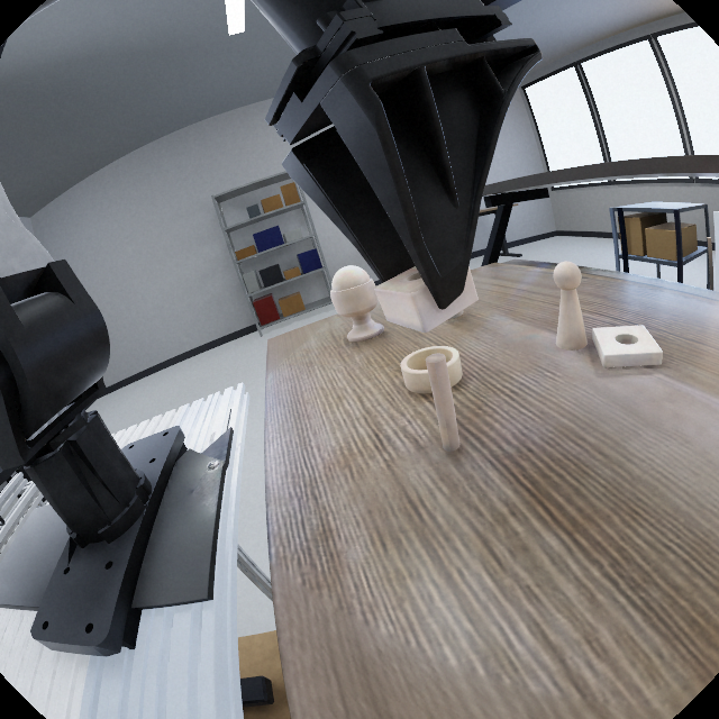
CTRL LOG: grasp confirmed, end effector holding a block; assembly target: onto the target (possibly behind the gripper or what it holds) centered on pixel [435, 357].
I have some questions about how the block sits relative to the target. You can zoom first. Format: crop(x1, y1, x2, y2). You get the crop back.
crop(370, 240, 510, 380)
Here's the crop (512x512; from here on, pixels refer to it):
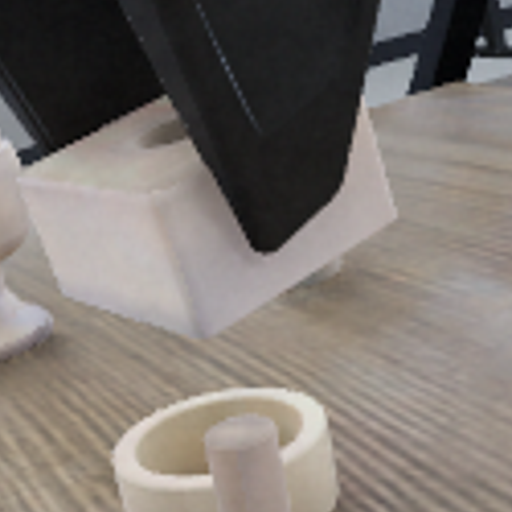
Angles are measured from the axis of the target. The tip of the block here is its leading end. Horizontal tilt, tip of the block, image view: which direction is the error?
Right
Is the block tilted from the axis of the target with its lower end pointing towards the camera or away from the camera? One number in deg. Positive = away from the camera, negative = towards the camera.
5
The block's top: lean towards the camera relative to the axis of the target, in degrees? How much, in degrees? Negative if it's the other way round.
5
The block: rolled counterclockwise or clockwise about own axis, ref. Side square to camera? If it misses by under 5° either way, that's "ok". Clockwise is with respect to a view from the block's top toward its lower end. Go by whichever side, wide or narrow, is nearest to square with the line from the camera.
counterclockwise
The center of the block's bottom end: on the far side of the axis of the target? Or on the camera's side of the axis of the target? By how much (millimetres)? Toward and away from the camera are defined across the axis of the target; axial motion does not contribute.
far side, 1 mm
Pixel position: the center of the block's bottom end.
(222, 257)
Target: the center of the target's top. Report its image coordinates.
(239, 429)
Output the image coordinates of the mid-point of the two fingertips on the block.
(203, 201)
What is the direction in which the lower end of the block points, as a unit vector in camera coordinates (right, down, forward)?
[0.38, 0.83, 0.41]
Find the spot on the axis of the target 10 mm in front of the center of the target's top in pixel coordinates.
(222, 350)
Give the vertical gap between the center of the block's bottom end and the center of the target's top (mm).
21 mm
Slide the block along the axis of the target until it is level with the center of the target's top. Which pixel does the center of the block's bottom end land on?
(258, 422)
